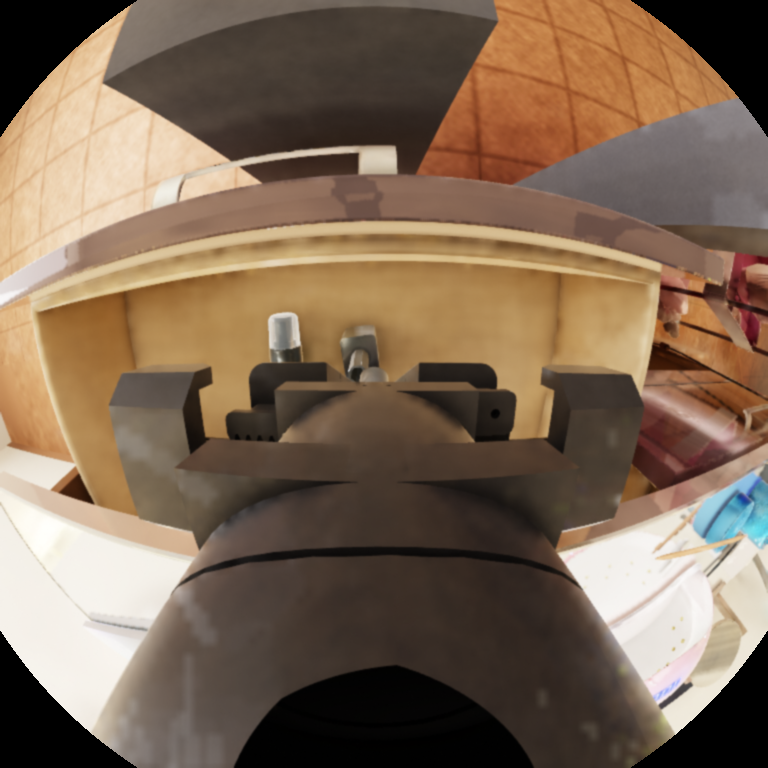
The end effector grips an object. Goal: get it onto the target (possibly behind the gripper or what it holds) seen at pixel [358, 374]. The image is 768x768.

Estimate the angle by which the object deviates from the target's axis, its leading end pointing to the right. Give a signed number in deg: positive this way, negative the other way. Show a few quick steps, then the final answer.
Leading end at (374, 378)
10 mm back along its center line: (373, 388)
If it were straight, that would be at (374, 384)
The difference has a component of 0.1 px to the left
At about 1.74 px/mm, that's 0.1 / 1.74 = 0.1 mm
Its tail end leans asin(0.1 / 10) = 1° that way, so its leading end points to the right
Final answer: 1
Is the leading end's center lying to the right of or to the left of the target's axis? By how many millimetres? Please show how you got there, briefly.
Leading end at (374, 378), target at (358, 374)
Gap along the axis ≈ 7.2 mm
Pushed straight on, it lands at (374, 374)
Its miss has a component of 15.9 px to the right
Scale that way ≈ 1.6 px/mm
Offset = 15.9 / 1.6 = 9.9 mm
Final answer: Right, 9.9 mm
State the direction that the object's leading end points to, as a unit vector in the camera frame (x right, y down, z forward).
[-0.02, -0.56, 0.83]
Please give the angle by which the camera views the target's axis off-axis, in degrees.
19°
